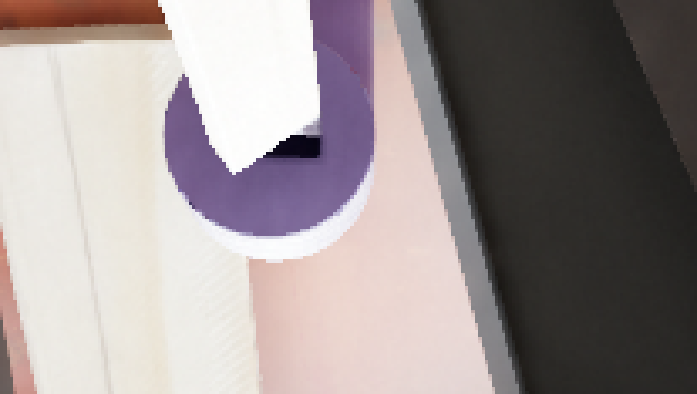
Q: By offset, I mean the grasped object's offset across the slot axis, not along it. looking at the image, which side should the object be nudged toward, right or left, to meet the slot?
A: left
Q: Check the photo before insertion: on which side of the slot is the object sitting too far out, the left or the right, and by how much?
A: The right, 0.9 mm
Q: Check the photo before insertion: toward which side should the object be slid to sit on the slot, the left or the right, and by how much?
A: The left, 0.9 mm
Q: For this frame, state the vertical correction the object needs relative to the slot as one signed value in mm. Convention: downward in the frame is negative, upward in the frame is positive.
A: +4.8 mm
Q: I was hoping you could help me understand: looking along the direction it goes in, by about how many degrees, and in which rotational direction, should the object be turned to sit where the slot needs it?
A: 37° clockwise
